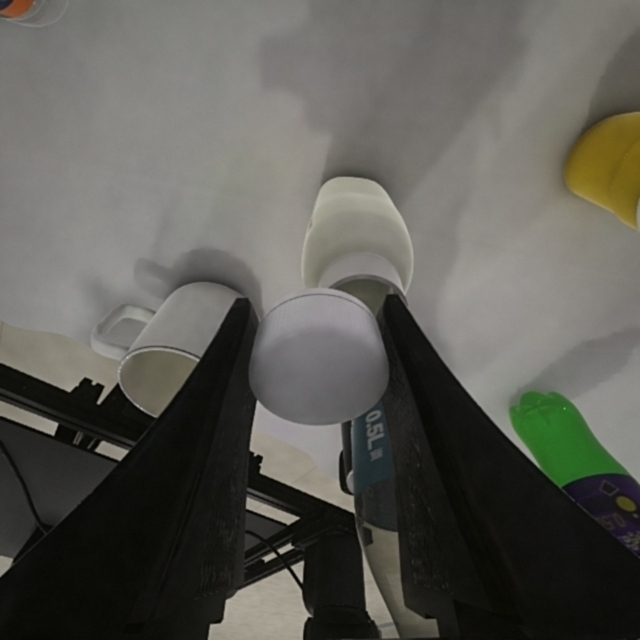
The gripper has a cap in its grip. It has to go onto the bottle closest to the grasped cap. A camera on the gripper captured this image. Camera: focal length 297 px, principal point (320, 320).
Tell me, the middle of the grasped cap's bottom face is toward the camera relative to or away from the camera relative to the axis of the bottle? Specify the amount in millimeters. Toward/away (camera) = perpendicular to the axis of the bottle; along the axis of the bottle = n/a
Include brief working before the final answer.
Leading end at (318, 342), bottle at (361, 316)
Gap along the axis ≈ 16.5 mm
Pushed straight on, it lands at (320, 314)
Its miss has a component of 2.1 px toward the camera
Scale that way ≈ 2.31 px/mm
Offset = 2.1 / 2.31 = 0.9 mm
So: Toward, 0.9 mm

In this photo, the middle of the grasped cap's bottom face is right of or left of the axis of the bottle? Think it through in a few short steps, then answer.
Leading end at (318, 342), bottle at (361, 316)
Gap along the axis ≈ 16.5 mm
Pushed straight on, it lands at (320, 314)
Its miss has a component of 40.7 px left
Scale that way ≈ 2.76 px/mm
Offset = 40.7 / 2.76 = 14.7 mm
So: Left

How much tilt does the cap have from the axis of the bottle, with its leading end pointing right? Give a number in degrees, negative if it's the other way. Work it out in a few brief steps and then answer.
Leading end at (318, 342)
10 mm back along its center line: (318, 363)
If it were straight, that would be at (316, 364)
The difference has a component of 2.6 px right
At about 3.44 px/mm, that's 2.6 / 3.44 = 0.8 mm
Its rear end leans asin(0.8 / 10) = 5° that way, so its leading end points left
So: -5

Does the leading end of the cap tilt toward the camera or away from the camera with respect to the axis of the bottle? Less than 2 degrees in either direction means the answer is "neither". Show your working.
Leading end at (318, 342)
10 mm back along its center line: (318, 363)
If it were straight, that would be at (316, 364)
The difference has a component of 0.4 px toward the camera
At about 2.59 px/mm, that's 0.4 / 2.59 = 0.2 mm
Its rear end leans asin(0.2 / 10) = 1° that way, so its leading end points away from the camera
So: neither

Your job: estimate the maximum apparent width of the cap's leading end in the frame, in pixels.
123 px

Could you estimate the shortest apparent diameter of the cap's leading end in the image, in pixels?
98 px

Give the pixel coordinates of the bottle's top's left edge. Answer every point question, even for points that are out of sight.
(315, 316)

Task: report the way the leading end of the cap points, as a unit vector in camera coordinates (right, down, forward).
[-0.02, -0.54, 0.84]

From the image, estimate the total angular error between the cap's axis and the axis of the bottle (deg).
4 degrees
